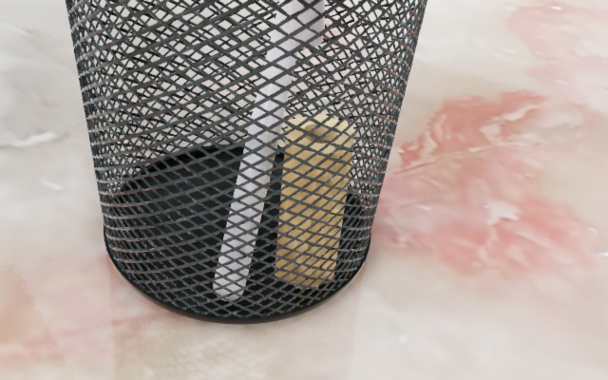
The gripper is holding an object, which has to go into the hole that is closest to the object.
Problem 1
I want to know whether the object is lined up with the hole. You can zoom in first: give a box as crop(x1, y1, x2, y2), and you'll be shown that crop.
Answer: crop(210, 20, 380, 190)
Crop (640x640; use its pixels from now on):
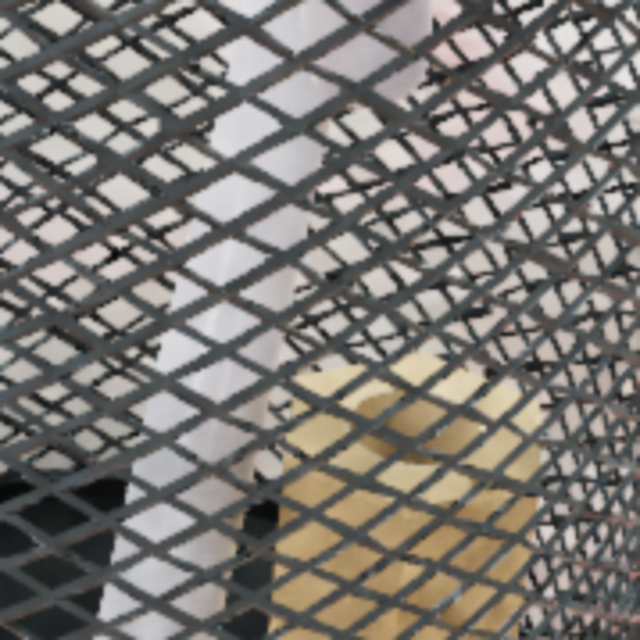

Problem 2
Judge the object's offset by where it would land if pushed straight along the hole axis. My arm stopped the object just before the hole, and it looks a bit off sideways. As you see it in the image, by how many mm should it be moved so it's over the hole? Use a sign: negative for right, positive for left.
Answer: -5.0 mm

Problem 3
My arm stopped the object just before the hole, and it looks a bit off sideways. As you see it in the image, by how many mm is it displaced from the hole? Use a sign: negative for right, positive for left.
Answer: +5.0 mm

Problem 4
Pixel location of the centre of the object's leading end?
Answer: (368, 103)

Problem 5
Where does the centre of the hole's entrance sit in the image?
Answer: (415, 426)

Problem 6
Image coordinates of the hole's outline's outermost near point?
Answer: (412, 464)

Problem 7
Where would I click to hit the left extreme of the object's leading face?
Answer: (317, 102)

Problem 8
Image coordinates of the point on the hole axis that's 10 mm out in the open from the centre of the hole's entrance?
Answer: (431, 290)

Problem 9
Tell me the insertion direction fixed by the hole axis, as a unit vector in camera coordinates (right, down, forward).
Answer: [-0.08, 0.79, 0.61]

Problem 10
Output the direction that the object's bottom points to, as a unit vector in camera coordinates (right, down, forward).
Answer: [0.01, 0.78, 0.62]

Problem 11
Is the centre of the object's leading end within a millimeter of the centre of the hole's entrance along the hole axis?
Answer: no

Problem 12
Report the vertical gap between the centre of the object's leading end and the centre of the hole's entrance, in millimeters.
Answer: 22.1

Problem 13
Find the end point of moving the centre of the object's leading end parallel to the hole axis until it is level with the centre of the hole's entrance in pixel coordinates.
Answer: (338, 418)

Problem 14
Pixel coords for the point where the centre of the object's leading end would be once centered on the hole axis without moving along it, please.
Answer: (452, 112)
